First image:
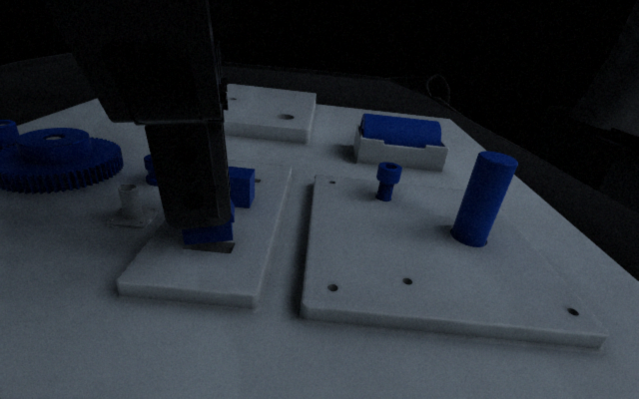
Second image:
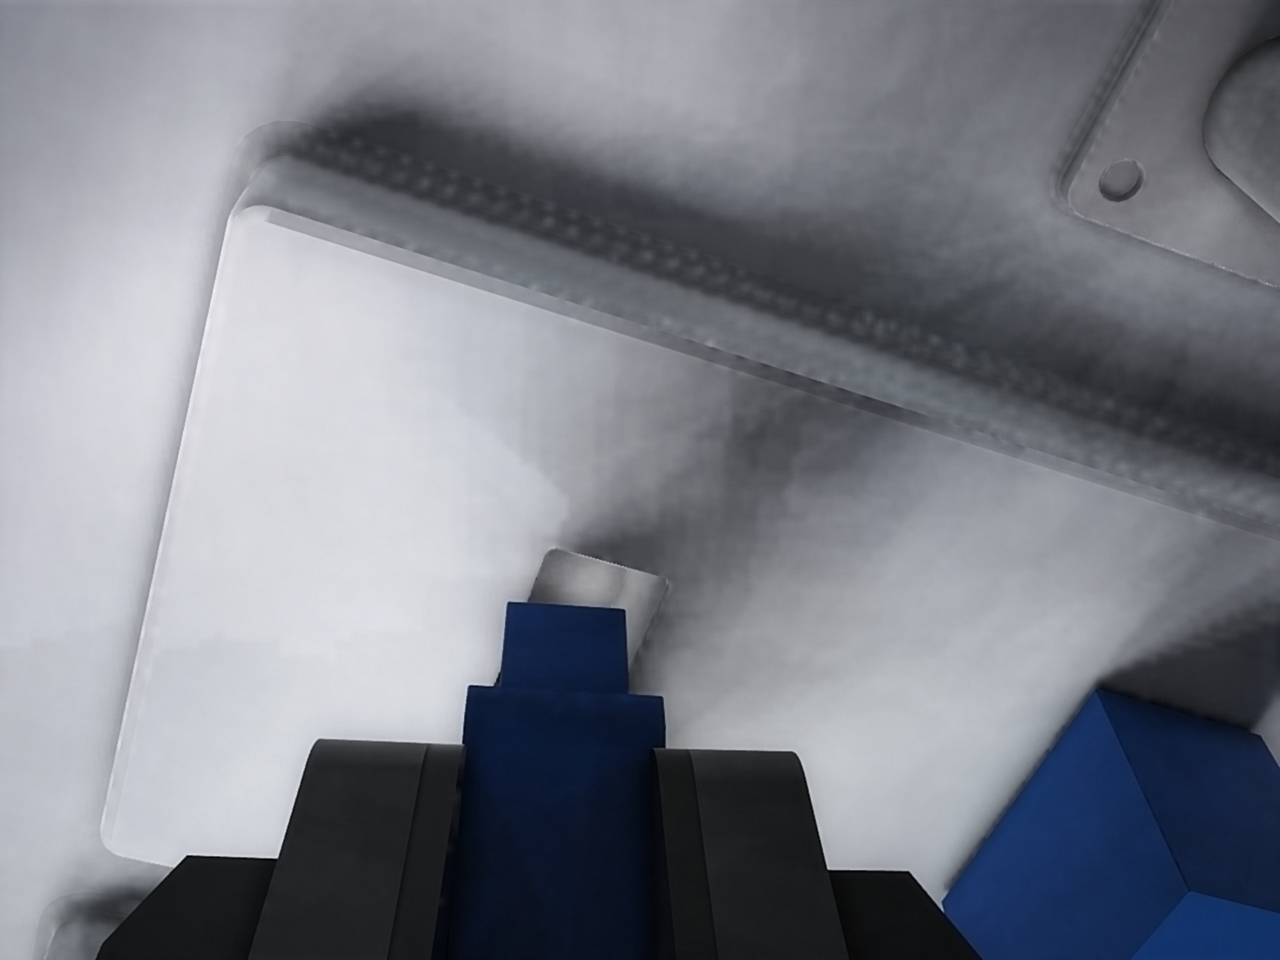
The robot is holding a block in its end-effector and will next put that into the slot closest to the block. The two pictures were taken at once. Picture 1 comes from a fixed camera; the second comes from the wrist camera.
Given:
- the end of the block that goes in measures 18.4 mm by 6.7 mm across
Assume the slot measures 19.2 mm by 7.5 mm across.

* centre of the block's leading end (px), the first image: [209, 237]
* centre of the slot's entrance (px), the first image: [209, 245]
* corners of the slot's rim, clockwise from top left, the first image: [188, 238], [234, 242], [230, 253], [182, 249]
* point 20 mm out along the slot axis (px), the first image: [206, 203]
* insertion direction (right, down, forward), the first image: [-0.10, 0.87, 0.48]
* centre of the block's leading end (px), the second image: [554, 732]
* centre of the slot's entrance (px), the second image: [557, 684]
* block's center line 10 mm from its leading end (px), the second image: [551, 855]
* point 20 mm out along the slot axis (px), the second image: [546, 956]
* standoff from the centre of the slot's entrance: 4 mm
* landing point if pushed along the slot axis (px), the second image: [556, 688]
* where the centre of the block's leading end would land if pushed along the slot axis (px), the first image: [210, 245]
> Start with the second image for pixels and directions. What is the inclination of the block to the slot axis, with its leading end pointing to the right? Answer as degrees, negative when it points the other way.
-0.3
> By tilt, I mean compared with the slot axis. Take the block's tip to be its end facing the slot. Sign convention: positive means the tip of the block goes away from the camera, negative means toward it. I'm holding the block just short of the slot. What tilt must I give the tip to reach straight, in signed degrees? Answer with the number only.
-3.9
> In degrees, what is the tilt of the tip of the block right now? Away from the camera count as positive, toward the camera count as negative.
+3.9°
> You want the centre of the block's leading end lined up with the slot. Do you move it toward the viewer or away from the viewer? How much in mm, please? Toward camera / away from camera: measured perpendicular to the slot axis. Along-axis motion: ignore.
0 mm
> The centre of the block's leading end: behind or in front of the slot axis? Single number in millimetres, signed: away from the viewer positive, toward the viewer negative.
0
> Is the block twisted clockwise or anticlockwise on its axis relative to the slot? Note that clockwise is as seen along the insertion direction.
anticlockwise
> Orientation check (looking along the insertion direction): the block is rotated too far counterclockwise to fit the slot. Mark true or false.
True
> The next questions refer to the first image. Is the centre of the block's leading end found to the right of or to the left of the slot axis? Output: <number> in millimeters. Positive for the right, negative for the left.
0
